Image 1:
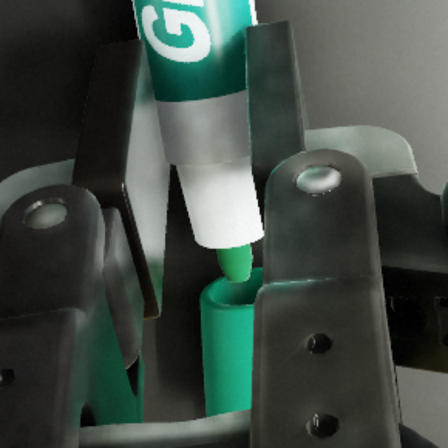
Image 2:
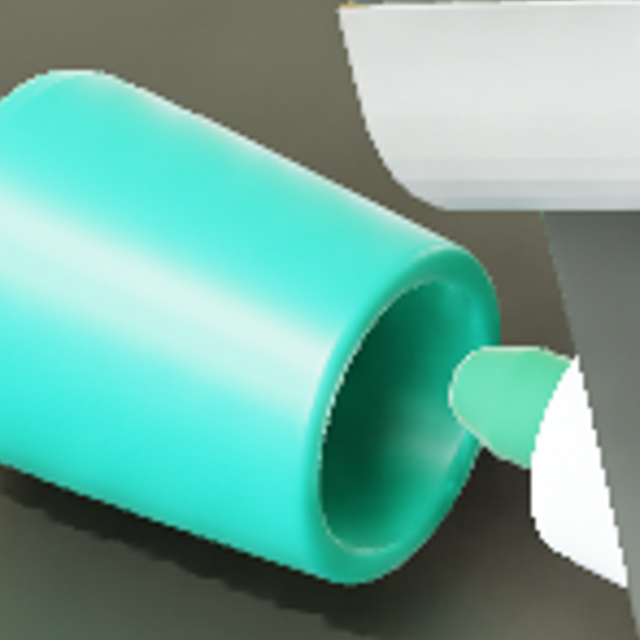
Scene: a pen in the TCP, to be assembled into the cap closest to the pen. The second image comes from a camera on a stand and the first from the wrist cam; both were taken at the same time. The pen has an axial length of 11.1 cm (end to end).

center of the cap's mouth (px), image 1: (251,287)
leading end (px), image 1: (238,279)
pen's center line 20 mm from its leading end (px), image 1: (218,154)
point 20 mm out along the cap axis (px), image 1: (231,164)
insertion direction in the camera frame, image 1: [0.16, 0.97, 0.17]
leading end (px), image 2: (466,381)
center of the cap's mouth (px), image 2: (404,416)
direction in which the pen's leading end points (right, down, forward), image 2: [-0.84, -0.33, 0.43]
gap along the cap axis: 2 mm
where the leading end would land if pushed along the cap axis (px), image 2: (425,366)
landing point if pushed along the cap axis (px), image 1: (241,293)

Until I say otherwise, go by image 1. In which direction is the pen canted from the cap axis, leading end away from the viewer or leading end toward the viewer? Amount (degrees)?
1 degree toward

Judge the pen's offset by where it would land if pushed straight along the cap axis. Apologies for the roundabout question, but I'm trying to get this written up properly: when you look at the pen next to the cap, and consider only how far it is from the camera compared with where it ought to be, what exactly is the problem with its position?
It's too close to the camera

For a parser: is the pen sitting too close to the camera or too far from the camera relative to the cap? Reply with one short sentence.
It is too close to the camera.

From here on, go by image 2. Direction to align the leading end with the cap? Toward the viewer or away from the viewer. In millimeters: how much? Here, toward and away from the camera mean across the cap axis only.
0 mm
